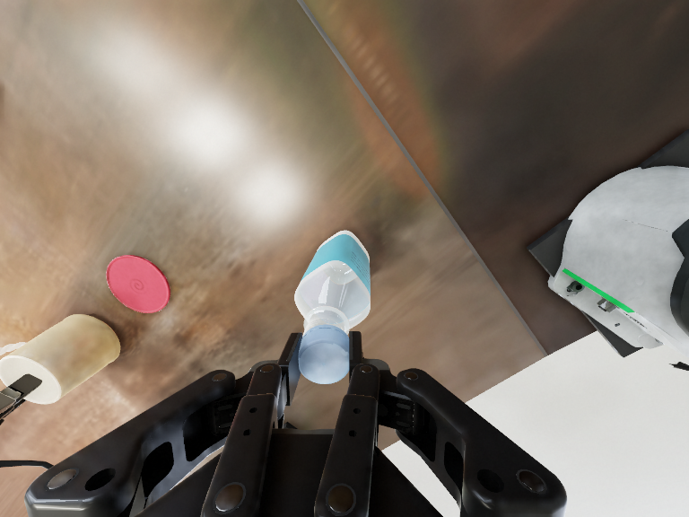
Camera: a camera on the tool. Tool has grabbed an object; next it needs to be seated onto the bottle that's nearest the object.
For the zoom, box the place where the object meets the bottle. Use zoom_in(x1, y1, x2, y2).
zoom_in(270, 290, 370, 390)
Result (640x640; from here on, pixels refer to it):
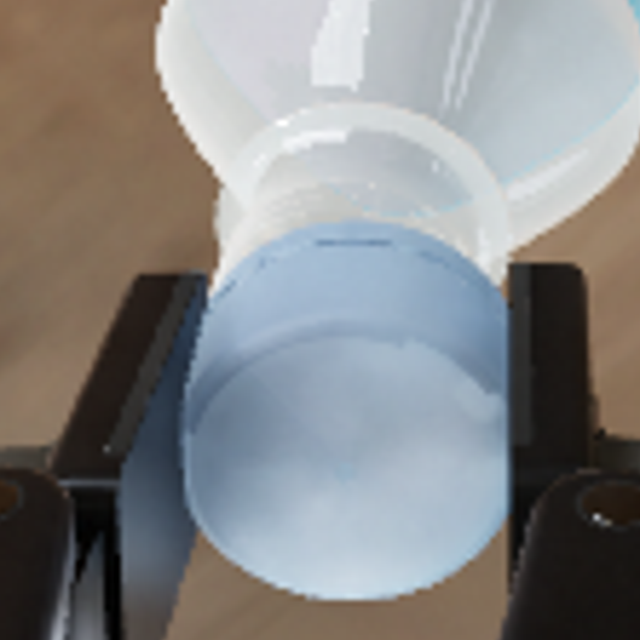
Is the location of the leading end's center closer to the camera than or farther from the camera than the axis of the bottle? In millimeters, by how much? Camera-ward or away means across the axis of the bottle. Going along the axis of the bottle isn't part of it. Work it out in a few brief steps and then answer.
Leading end at (359, 357), bottle at (339, 328)
Gap along the axis ≈ 7.5 mm
Pushed straight on, it lands at (370, 307)
Its miss has a component of 28.1 px closer to the camera
Scale that way ≈ 8.05 px/mm
Offset = 28.1 / 8.05 = 3.5 mm
Answer: 3.5 mm closer
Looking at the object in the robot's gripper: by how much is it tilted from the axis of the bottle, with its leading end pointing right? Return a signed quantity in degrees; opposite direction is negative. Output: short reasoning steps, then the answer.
Leading end at (359, 357)
10 mm back along its center line: (351, 425)
If it were straight, that would be at (343, 431)
The difference has a component of 6.9 px right
At about 11.14 px/mm, that's 6.9 / 11.14 = 0.6 mm
Its back end leans asin(0.6 / 10) = 3° that way, so its leading end points left
Answer: -3
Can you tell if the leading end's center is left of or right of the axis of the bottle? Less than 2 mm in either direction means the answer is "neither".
right
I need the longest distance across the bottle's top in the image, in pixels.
267
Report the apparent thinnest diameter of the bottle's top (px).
211
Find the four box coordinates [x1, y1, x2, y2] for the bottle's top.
[209, 217, 471, 434]
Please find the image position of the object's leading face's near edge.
(391, 219)
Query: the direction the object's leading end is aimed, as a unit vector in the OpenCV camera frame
[0.00, -0.31, 0.95]
